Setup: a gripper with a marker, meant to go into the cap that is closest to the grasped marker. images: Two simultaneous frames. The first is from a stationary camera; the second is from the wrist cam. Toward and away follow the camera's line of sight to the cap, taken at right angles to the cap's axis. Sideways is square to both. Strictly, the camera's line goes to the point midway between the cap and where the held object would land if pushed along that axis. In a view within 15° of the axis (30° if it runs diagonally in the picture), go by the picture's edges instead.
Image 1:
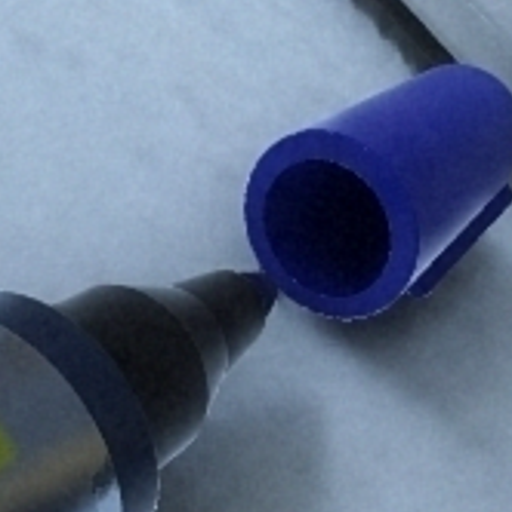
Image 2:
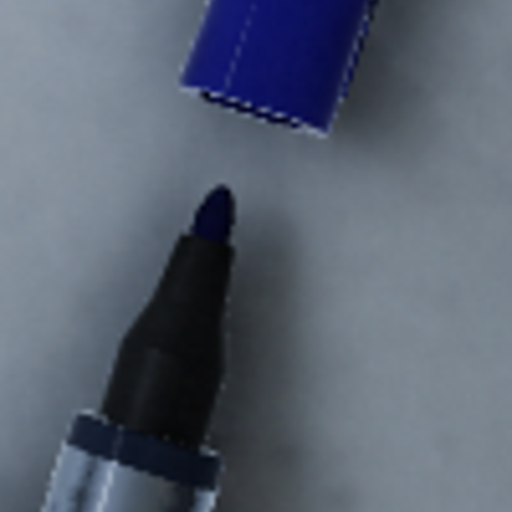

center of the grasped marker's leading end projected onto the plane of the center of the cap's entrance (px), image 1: (320, 246)
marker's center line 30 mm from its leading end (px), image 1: (40, 429)
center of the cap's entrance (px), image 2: (251, 111)
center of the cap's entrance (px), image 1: (324, 230)
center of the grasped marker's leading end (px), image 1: (269, 283)
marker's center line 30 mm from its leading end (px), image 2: (150, 430)
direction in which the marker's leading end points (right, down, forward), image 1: [0.47, -0.40, 0.78]
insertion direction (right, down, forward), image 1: [0.53, -0.49, 0.69]
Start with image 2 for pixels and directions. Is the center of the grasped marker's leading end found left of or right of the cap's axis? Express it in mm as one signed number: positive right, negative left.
-0.1
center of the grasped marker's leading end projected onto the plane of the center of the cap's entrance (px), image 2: (250, 111)
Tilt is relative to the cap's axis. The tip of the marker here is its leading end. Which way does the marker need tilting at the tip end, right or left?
Right
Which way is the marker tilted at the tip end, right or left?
Left
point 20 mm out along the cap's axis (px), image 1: (200, 320)
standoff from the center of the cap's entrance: 9.1 mm
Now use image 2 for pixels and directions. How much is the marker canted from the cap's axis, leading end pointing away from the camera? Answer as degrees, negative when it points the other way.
7
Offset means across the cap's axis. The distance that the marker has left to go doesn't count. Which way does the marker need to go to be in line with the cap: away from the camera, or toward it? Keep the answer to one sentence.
It needs to go toward the camera.
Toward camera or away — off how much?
1.7 mm away from the camera.
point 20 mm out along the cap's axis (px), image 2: (195, 273)
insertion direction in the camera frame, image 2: [0.32, -0.95, -0.05]
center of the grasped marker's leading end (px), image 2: (225, 185)
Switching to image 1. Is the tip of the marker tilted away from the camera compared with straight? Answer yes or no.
yes
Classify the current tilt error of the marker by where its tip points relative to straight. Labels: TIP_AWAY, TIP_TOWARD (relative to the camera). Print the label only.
TIP_AWAY
